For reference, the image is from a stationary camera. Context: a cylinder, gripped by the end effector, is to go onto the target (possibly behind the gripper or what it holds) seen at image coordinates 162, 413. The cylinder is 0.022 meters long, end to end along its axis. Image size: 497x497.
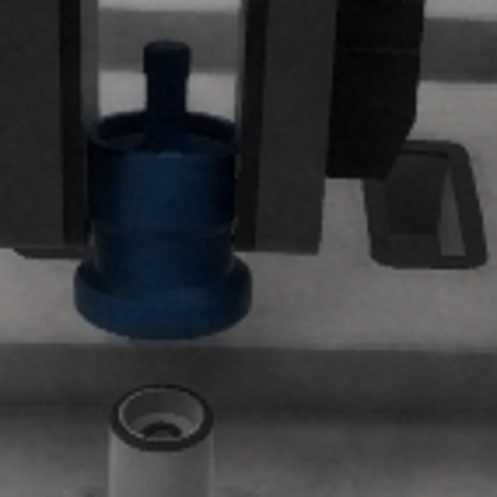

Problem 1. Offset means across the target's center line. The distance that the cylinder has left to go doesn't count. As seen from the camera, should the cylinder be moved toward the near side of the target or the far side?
near
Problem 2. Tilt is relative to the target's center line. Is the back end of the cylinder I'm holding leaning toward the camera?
No.
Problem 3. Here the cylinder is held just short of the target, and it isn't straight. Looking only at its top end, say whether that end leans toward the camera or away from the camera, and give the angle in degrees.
Away from the camera, 14°
